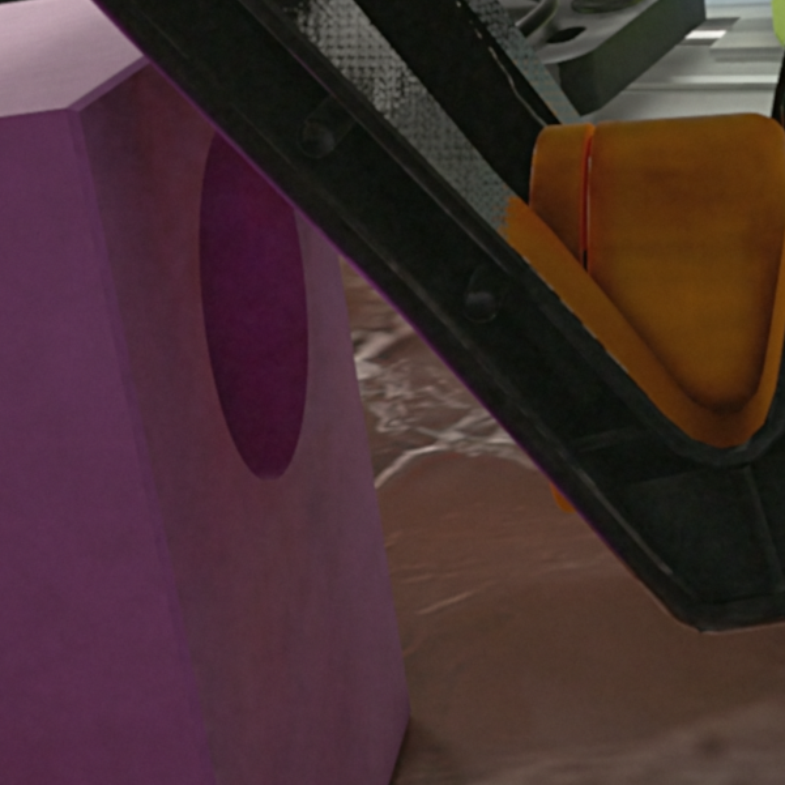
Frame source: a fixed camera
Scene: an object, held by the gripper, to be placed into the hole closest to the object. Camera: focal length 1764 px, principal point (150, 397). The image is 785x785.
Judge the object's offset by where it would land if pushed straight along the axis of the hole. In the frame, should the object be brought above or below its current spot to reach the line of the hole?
Above

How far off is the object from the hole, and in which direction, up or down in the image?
4.1 mm down

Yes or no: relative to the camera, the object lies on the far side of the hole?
No

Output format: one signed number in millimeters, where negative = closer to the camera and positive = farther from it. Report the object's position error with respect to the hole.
-2.3

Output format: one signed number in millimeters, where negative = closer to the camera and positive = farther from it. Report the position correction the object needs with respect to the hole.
2.3
